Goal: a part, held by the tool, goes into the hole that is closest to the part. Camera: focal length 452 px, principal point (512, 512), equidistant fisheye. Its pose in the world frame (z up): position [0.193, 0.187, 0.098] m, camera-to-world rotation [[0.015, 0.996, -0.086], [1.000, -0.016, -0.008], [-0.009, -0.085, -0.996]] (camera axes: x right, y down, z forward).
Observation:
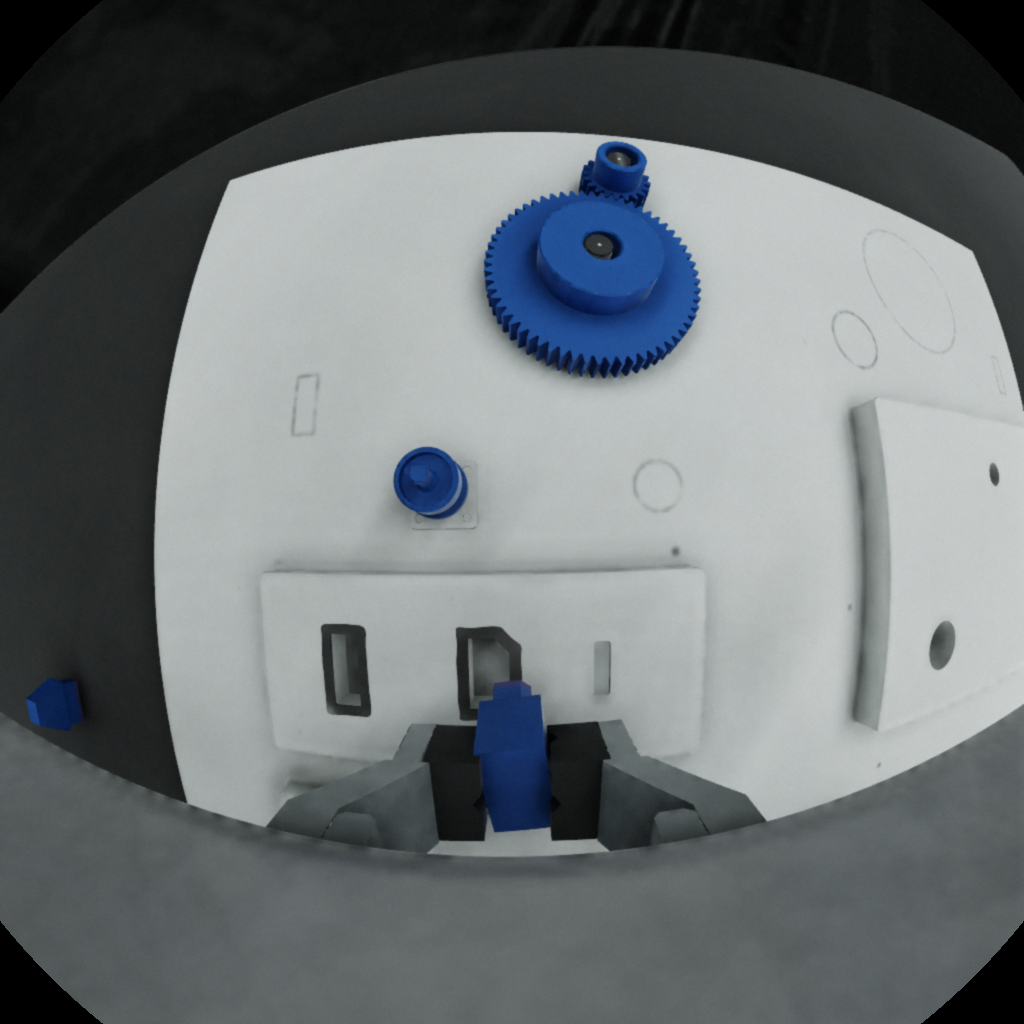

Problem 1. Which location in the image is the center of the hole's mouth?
(489, 675)
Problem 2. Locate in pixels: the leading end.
(517, 711)
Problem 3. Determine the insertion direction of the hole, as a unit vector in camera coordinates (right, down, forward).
[0.01, 0.09, 1.00]
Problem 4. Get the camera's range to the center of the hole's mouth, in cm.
11.2 cm
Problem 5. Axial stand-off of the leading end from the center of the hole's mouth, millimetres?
8.8 mm
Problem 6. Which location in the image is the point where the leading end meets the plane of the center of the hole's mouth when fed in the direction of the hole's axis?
(517, 699)
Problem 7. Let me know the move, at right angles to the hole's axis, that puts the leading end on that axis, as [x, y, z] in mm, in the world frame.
[-6.3, -6.7, 0.0]
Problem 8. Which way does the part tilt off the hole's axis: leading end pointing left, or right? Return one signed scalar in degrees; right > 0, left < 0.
-1
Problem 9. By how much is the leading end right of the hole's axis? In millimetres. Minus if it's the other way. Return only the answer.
7.4
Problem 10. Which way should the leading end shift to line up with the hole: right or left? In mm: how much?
7.4 mm left
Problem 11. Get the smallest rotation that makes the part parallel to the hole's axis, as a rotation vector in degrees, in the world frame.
[0, -15, 0]
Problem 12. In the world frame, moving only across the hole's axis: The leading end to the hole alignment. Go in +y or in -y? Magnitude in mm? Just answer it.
6.7 mm -y
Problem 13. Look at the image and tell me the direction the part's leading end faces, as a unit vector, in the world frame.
[-0.25, 0.00, -0.97]
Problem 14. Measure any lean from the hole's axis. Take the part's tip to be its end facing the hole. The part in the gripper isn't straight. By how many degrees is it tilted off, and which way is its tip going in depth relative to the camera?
15°, tip toward the camera
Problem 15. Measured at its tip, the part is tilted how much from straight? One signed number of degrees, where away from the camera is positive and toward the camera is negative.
-15°
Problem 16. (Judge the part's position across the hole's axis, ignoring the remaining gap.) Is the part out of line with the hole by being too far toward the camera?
No
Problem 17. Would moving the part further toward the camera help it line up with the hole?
Yes
